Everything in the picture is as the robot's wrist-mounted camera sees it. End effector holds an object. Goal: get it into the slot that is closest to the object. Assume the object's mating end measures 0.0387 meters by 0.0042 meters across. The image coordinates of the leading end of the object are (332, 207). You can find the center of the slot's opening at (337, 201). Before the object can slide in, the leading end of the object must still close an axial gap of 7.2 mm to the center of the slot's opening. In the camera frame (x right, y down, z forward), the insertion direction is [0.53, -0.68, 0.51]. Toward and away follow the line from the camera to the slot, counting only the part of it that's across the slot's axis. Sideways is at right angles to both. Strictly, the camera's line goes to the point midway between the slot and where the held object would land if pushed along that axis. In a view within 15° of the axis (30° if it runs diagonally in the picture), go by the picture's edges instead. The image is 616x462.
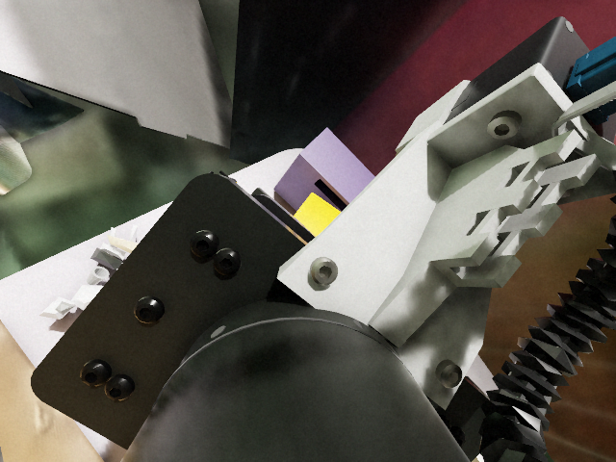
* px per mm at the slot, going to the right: 1.3
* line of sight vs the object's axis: 52.8°
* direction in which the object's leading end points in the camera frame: [0.50, -0.71, 0.50]
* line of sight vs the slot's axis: 50.3°
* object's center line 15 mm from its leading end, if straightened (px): (322, 220)
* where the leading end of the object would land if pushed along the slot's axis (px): (336, 201)
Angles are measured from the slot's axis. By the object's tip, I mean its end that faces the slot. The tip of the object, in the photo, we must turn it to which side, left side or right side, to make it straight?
right
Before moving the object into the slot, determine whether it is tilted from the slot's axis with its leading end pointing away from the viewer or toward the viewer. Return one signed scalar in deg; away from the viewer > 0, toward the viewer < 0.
-0.7
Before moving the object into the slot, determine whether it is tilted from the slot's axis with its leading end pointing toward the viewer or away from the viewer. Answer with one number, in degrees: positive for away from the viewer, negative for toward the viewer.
-0.7
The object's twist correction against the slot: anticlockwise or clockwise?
The twist correction is clockwise.
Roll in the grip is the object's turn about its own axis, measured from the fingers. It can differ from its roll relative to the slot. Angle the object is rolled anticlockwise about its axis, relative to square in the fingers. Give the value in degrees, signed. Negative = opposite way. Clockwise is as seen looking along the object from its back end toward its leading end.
12.4
